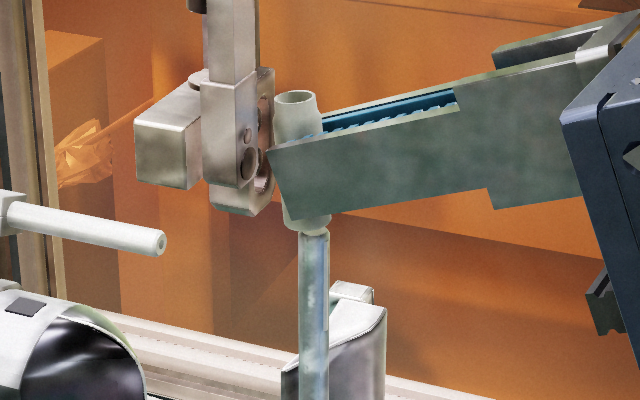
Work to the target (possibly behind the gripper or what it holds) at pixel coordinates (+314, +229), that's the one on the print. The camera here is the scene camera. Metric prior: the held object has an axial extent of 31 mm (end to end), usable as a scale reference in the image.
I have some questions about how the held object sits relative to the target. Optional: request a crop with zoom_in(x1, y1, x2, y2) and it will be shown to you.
zoom_in(180, 70, 380, 270)
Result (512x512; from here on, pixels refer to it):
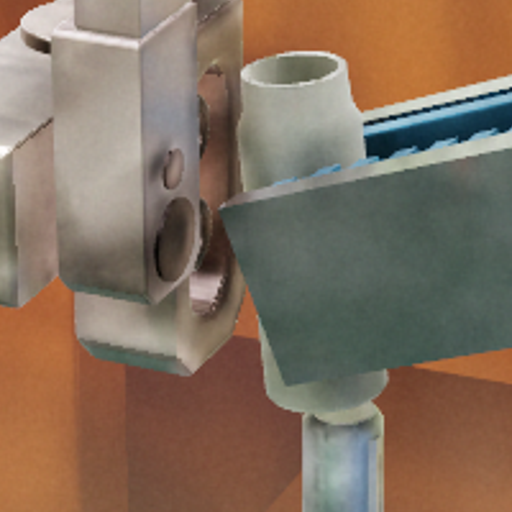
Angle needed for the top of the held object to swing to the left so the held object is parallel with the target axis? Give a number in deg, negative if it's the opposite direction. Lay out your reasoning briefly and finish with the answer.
Leading end at [327, 389]
30 mm back along its center line: [293, 74]
If it were straight, that would be at [327, 79]
The difference has a component of 33.6 px to the left
At about 11.56 px/mm, that's 33.6 / 11.56 = 2.9 mm
Its top leans asin(2.9 / 30) = 6° that way, so its leading end points to the right
=> -6
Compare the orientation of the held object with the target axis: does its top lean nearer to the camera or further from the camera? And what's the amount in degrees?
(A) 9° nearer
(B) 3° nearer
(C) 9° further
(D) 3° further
D
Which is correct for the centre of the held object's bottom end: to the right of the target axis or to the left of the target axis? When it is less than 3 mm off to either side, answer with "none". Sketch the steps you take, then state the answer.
Leading end at [327, 389], target at [343, 407]
Gap along the axis ≈ 3.1 mm
Pushed straight on, it lands at [327, 420]
Its miss has a component of 15.8 px to the left
Scale that way ≈ 11.04 px/mm
Offset = 15.8 / 11.04 = 1.4 mm
=> none
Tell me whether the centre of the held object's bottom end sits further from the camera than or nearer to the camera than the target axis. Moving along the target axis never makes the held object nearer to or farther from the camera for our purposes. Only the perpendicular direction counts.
nearer
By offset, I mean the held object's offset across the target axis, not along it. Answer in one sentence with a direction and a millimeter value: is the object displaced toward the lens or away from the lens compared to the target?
It is displaced 2.5 mm toward the lens.
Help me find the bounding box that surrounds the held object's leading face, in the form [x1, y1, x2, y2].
[266, 364, 388, 415]
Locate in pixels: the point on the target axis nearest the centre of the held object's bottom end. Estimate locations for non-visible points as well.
[343, 377]
